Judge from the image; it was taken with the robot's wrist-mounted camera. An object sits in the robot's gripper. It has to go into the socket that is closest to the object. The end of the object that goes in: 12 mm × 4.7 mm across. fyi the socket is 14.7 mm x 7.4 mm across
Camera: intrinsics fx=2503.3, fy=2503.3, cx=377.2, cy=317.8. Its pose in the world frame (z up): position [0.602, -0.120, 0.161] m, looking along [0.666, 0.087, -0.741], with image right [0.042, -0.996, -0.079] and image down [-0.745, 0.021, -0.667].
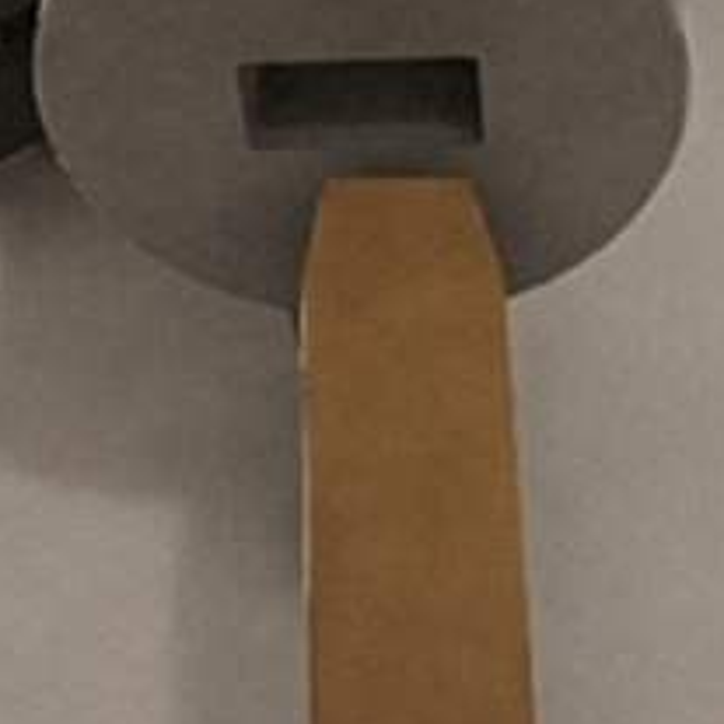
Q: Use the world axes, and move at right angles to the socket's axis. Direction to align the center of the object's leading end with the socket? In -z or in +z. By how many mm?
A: +z, 4.8 mm

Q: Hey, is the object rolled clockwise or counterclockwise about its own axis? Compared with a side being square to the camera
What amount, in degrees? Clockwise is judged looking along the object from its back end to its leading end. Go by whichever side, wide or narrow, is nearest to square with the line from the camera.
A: clockwise, 4°

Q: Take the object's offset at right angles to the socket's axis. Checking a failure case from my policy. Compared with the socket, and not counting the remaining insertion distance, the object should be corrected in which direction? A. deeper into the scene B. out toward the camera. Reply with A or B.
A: B

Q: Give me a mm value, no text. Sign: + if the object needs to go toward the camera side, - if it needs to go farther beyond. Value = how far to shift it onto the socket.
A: 4.5

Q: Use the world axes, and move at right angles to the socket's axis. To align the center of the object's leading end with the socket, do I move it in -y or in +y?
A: +y

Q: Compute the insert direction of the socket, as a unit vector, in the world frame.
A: [1.00, 0.00, 0.00]

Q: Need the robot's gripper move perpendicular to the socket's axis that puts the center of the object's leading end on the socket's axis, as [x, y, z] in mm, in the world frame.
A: [0.0, 1.9, 4.8]

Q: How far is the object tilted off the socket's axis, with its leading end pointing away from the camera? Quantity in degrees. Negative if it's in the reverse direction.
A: -7

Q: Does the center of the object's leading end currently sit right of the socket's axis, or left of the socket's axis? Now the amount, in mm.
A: right, 2.5 mm

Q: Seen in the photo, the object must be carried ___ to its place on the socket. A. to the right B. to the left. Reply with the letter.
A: B

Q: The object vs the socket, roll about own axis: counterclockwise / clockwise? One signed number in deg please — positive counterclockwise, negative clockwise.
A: -6

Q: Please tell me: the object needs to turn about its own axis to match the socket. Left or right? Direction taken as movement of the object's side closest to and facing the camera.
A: left
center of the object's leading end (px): (397, 184)
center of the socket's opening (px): (361, 104)
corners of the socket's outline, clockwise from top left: (234, 63), (478, 56), (484, 145), (248, 151)
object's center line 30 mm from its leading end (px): (415, 616)
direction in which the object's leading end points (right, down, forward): [-0.03, -0.83, 0.56]
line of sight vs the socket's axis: 43°
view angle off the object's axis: 53°
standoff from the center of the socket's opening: 2.2 mm
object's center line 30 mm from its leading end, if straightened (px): (376, 578)
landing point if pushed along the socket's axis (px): (398, 159)
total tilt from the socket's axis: 9°
